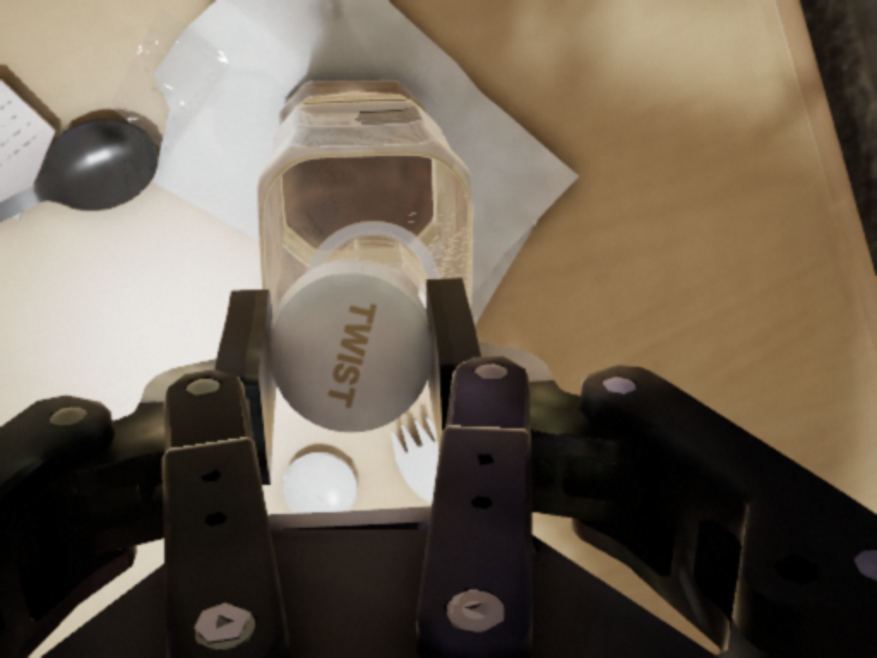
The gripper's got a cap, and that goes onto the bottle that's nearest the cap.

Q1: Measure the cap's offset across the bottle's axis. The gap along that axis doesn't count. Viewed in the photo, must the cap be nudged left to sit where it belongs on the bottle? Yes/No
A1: No

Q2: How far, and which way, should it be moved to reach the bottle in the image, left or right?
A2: 5.9 mm right

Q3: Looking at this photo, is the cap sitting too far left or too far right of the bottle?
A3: It's sitting too far left.

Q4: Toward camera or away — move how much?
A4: 2.9 mm away from the camera.

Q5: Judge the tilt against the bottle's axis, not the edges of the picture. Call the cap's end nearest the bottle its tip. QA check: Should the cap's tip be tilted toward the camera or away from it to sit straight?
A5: The tip should be tilted 13.9° toward the camera.
